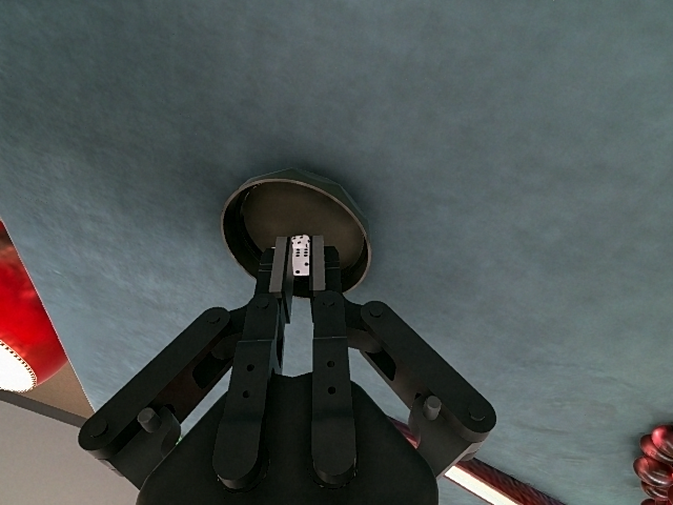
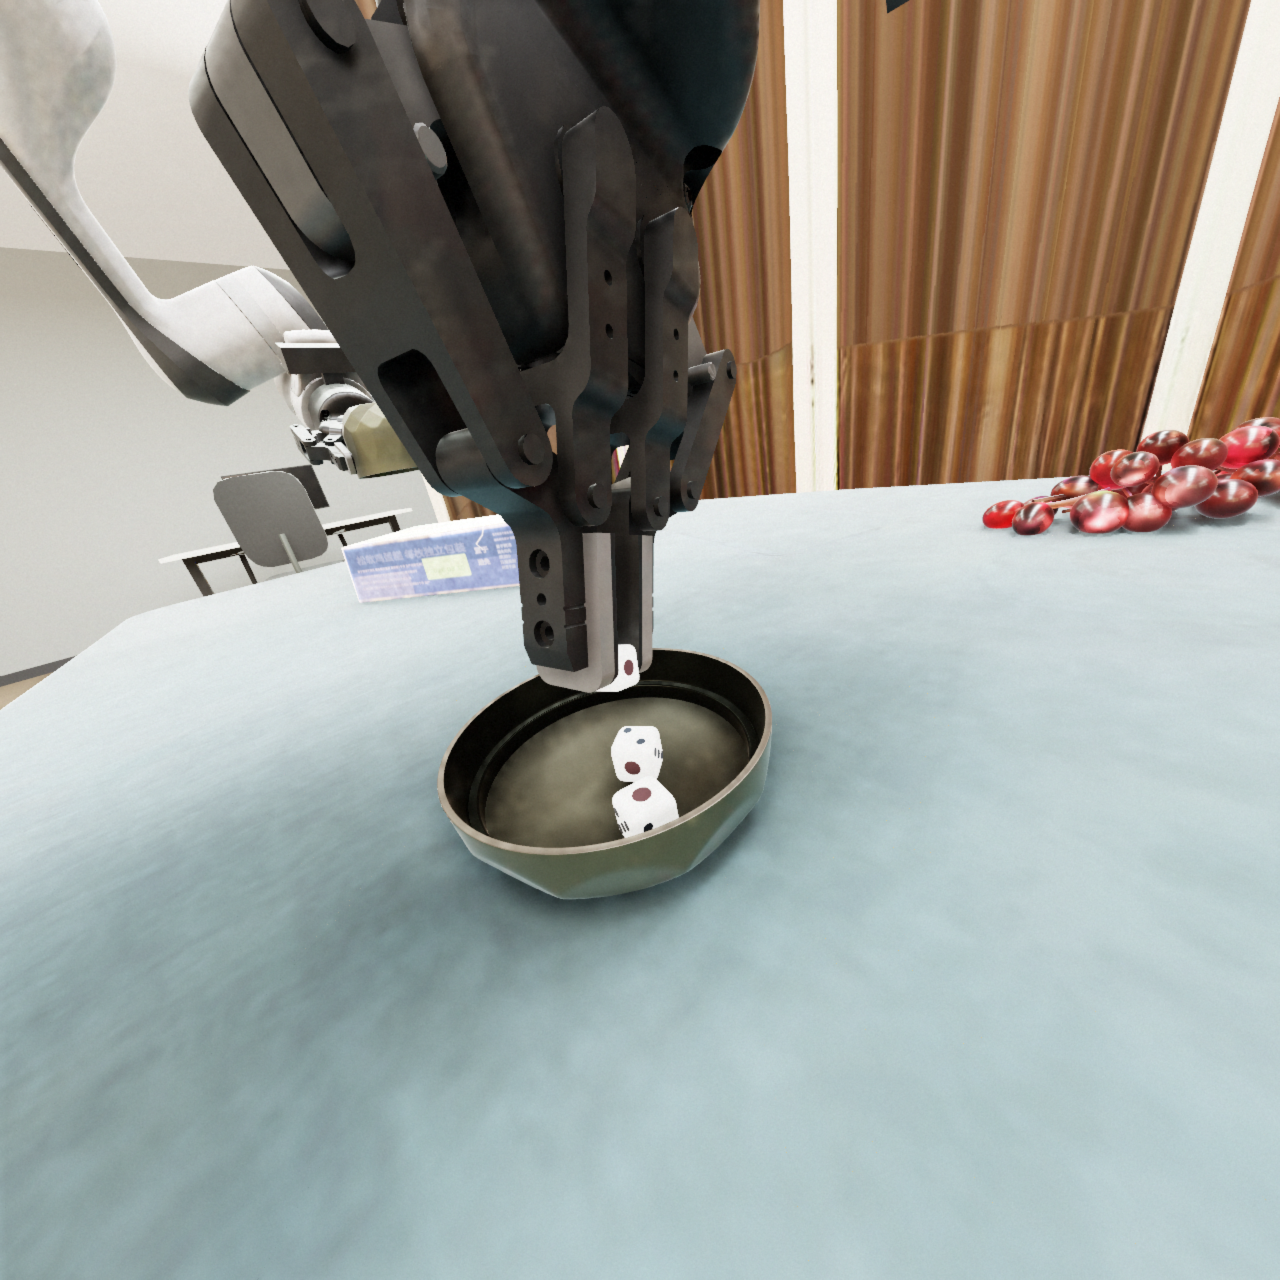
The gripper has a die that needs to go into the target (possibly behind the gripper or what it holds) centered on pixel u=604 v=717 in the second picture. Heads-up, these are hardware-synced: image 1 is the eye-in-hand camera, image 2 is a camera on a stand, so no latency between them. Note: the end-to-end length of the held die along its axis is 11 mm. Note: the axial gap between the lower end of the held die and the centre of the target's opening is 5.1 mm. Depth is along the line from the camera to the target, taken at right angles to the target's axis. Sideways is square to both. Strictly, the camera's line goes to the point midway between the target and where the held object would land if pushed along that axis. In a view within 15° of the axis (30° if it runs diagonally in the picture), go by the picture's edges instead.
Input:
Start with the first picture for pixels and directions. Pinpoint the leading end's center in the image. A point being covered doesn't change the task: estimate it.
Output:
[302, 255]

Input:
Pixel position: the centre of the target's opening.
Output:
[293, 247]

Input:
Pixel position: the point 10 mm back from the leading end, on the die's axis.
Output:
[302, 266]

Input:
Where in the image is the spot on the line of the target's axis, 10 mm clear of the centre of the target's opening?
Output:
[287, 259]

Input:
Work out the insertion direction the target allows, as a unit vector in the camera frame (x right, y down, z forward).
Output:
[0.22, -0.65, 0.73]

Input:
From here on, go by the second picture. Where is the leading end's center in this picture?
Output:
[615, 688]

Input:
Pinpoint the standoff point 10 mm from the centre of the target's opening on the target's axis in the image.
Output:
[596, 684]

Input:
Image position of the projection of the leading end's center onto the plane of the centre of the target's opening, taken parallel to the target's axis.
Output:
[618, 704]

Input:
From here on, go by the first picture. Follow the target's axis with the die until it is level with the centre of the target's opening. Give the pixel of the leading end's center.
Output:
[305, 248]

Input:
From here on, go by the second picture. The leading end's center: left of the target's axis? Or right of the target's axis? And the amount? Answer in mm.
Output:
Right, 4.4 mm

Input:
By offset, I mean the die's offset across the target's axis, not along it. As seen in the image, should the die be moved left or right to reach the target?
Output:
Left

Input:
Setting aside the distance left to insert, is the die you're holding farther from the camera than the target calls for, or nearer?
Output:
Farther

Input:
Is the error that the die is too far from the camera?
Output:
Yes

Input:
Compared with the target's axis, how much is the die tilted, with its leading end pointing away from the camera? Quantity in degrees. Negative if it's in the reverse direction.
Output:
-16

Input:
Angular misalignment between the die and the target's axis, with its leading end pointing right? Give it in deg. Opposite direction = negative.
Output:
-5

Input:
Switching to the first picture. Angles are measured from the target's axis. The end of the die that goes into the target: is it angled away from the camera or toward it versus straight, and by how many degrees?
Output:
Away from the camera, 13°
